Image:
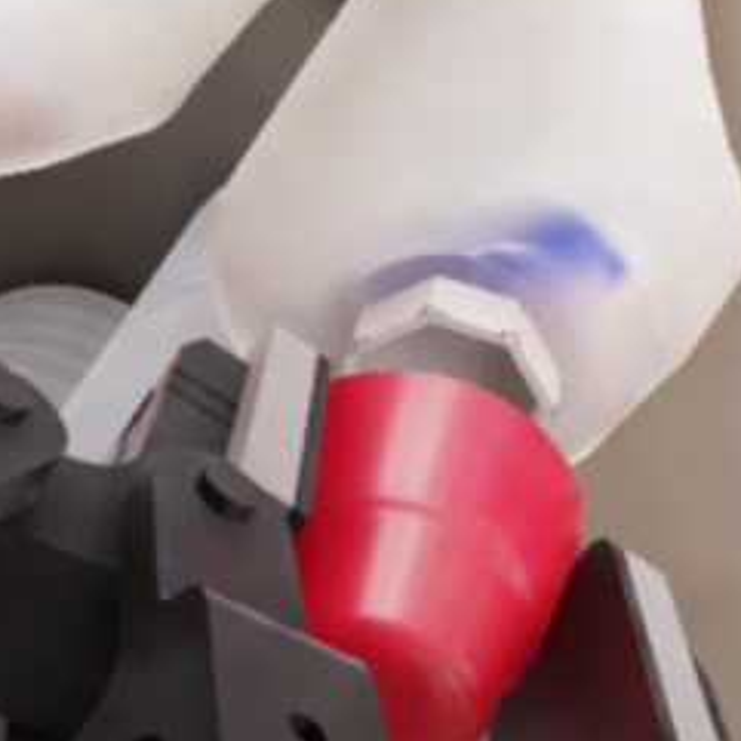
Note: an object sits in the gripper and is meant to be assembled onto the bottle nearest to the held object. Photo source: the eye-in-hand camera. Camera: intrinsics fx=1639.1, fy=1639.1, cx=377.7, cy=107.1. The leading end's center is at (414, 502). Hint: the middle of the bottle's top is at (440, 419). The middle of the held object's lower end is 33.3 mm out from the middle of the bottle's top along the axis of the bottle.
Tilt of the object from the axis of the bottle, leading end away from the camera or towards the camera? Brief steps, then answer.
Leading end at (414, 502)
20 mm back along its center line: (383, 646)
If it were straight, that would be at (390, 613)
The difference has a component of 36.2 px away from the camera
At about 9.31 px/mm, that's 36.2 / 9.31 = 3.9 mm
Its rear end leans asin(3.9 / 20) = 11° that way, so its leading end points towards the camera
So: Towards
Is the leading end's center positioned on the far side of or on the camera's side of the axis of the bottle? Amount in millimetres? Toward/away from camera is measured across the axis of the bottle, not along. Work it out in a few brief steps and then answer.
Leading end at (414, 502), bottle at (440, 419)
Gap along the axis ≈ 33.3 mm
Pushed straight on, it lands at (443, 363)
Its miss has a component of 55.2 px towards the camera
Scale that way ≈ 7.33 px/mm
Offset = 55.2 / 7.33 = 7.5 mm
So: 7.5 mm to the camera's side
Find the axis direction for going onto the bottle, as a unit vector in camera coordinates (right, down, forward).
[0.13, -0.28, 0.95]
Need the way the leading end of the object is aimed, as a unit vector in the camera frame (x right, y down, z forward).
[0.16, -0.46, 0.87]
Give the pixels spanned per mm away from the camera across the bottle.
7.2
